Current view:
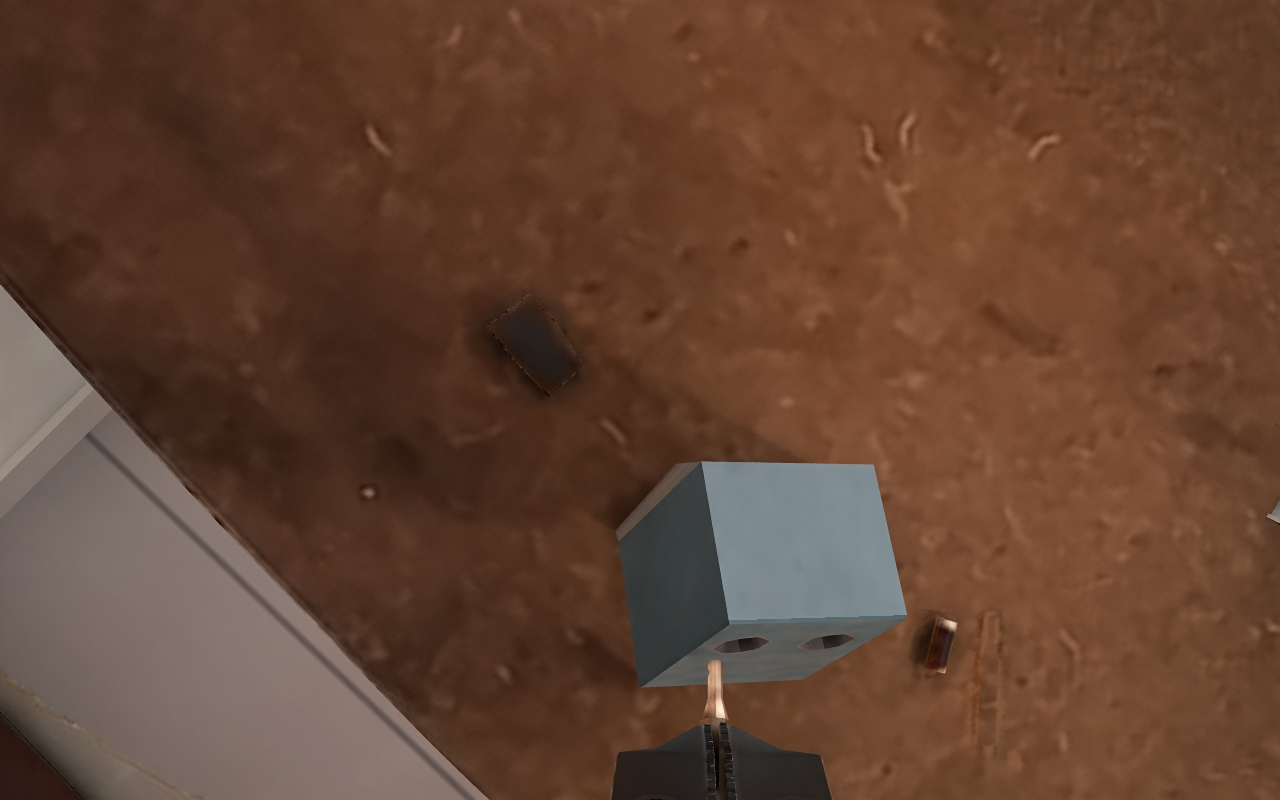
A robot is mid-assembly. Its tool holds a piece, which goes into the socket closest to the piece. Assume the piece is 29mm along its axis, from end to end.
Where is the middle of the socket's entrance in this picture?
(741, 645)

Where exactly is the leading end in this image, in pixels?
(715, 661)

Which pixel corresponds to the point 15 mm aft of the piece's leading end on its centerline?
(714, 755)

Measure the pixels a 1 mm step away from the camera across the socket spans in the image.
1.5

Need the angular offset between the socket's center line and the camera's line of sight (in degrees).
76°

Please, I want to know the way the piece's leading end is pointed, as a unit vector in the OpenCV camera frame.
[0.02, -0.91, 0.41]

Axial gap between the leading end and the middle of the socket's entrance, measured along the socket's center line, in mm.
2.7 mm

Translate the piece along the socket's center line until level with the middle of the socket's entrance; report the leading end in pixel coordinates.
(712, 645)

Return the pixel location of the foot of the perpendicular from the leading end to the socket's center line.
(744, 661)

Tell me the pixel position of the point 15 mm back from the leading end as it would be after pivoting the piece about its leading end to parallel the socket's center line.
(730, 754)

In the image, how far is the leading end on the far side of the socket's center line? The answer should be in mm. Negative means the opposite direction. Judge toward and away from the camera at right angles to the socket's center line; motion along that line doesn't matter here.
-3.0

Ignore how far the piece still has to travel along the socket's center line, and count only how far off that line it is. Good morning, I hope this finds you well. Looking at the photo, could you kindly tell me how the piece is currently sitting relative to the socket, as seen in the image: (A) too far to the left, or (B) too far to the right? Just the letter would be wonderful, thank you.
A

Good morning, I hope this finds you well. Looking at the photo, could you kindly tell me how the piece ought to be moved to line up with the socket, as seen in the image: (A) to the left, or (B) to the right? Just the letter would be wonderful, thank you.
B

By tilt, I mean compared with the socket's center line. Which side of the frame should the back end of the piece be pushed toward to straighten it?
Right

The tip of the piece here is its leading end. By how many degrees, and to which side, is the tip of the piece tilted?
9° to the right

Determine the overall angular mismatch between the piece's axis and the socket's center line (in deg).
10°
